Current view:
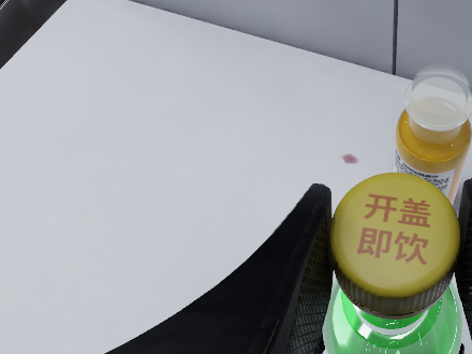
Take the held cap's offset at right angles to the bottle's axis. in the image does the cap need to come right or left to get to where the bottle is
left
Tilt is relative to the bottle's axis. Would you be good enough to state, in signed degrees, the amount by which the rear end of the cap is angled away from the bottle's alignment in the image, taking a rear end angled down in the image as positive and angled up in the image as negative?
-6°
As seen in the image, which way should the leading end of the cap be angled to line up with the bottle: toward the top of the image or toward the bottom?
top
